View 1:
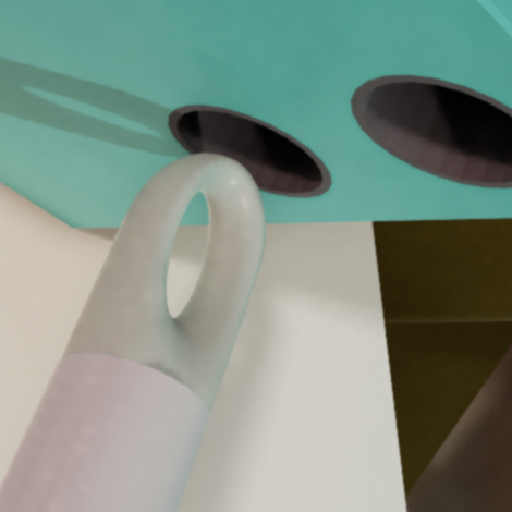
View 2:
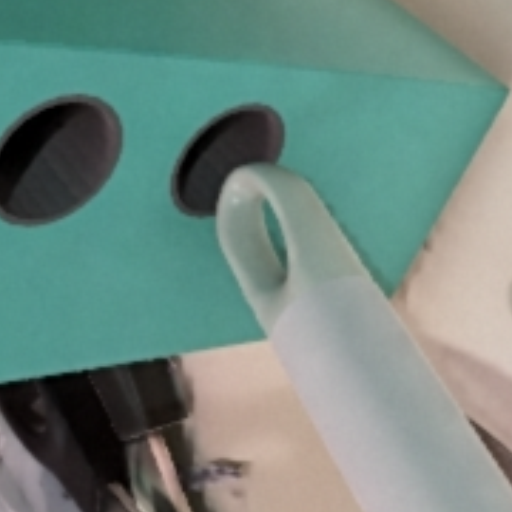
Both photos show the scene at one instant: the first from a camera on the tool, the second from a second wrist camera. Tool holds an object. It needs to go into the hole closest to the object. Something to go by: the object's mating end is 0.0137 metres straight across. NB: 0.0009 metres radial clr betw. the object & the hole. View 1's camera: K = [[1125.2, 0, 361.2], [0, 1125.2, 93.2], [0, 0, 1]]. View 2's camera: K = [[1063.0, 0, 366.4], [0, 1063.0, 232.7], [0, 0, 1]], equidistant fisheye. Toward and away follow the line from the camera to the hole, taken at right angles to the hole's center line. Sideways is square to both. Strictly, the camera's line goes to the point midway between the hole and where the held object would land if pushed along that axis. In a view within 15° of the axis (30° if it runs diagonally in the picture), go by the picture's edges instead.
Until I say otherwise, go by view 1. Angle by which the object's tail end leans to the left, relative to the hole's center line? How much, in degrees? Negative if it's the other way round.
-2
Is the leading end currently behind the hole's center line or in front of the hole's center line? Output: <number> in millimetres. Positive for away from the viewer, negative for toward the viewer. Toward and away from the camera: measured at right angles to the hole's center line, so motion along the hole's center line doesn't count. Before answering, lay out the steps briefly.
View 1: leading end at (224, 164), hole at (249, 153)
View 2: leading end at (242, 178), hole at (228, 162)
Let g be the gap along the axis, d the offset away from view 1's camera, and s the offset to the right in view 1
s ≈ -1.8 mm
In view 1 it looks 2.0 mm out along the axis: 0.93 g + 0.37 d = 2.0
In view 2 it looks -0.3 mm across the axis (right is positive): 0.9 d + 0.43 s = -0.3
Solving: g = 1.9 mm, d = 0.5 mm
Final answer: +0.5
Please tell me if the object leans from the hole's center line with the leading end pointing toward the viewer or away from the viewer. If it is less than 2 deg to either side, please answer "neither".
away
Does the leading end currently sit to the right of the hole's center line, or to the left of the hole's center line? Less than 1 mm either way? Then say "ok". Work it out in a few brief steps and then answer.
Leading end at (224, 164), hole at (249, 153)
Gap along the axis ≈ 2.0 mm
Pushed straight in, it lands at (232, 148)
Its miss has a component of 18.1 px to the left
Scale that way ≈ 10.17 px/mm
Offset = 18.1 / 10.17 = 1.8 mm
Final answer: left
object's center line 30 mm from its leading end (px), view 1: (109, 453)
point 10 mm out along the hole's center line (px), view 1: (209, 243)
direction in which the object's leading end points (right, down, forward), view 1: [0.23, -0.74, 0.63]
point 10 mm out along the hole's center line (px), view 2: (275, 209)
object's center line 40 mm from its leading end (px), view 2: (390, 425)
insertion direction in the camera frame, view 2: [-0.63, -0.60, 0.49]
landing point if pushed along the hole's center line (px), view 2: (233, 169)
